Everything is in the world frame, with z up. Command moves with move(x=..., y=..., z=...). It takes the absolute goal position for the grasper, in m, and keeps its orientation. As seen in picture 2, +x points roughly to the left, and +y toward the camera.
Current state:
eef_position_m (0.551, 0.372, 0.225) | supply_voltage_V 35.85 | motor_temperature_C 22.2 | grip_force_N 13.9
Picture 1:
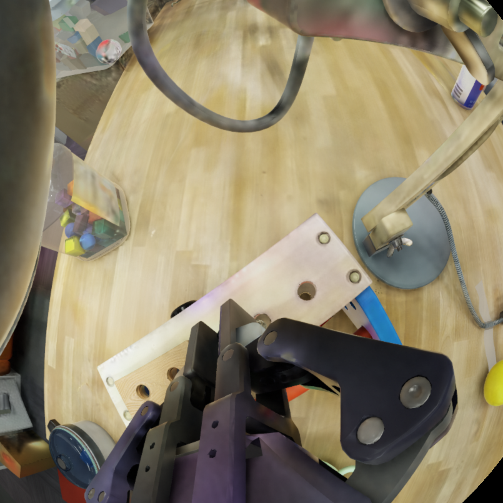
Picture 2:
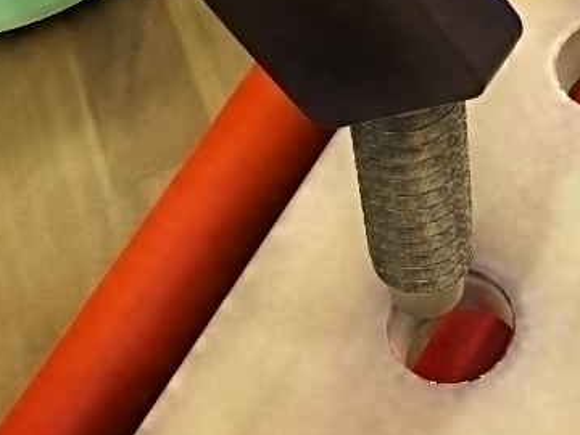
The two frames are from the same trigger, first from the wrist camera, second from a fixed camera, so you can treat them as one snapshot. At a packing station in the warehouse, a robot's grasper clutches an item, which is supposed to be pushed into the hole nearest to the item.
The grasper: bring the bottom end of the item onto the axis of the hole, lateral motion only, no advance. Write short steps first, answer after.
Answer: Now at (0.551, 0.372, 0.225)
Move by (-0.001, 0.002, 0.000)
x: 0.551 - 0.001 = 0.550
y: 0.372 + 0.002 = 0.374
z: 0.225 + 0.000 = 0.225
Answer: move(x=0.550, y=0.374, z=0.225)
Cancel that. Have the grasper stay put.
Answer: move(x=0.551, y=0.372, z=0.225)
